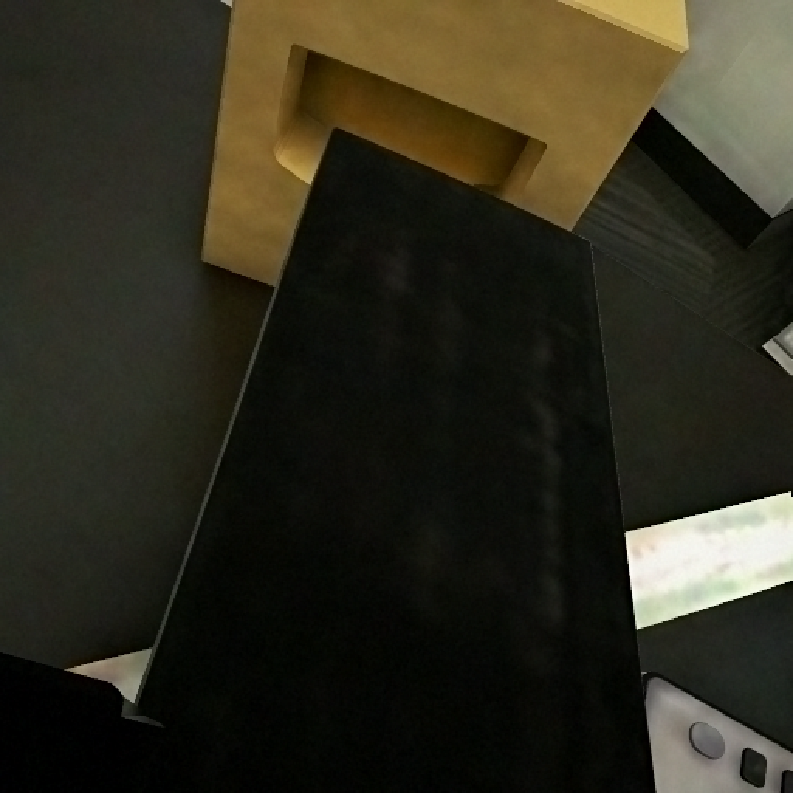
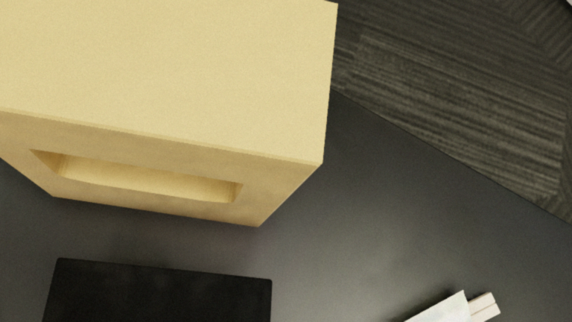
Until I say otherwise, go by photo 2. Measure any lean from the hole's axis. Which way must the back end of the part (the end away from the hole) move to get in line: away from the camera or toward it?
Away from the camera
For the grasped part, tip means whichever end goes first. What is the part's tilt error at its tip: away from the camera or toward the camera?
The tip is off by 7° away from the camera.
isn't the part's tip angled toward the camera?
no
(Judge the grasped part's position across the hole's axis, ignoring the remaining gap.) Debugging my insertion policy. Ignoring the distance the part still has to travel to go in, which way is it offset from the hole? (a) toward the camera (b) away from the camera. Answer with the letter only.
a
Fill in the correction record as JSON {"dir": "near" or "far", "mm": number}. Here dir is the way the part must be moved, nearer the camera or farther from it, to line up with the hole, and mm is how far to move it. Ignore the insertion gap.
{"dir": "far", "mm": 4.1}
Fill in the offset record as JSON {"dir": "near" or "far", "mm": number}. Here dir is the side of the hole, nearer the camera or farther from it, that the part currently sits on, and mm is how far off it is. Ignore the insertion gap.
{"dir": "near", "mm": 4.1}
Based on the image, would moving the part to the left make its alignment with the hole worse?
No
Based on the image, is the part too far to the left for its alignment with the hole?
No
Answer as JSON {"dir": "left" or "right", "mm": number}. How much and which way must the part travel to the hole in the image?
{"dir": "left", "mm": 11.5}
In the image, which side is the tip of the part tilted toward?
Left
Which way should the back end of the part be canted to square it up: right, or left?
It should be canted left.
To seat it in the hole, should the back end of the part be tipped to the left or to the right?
left
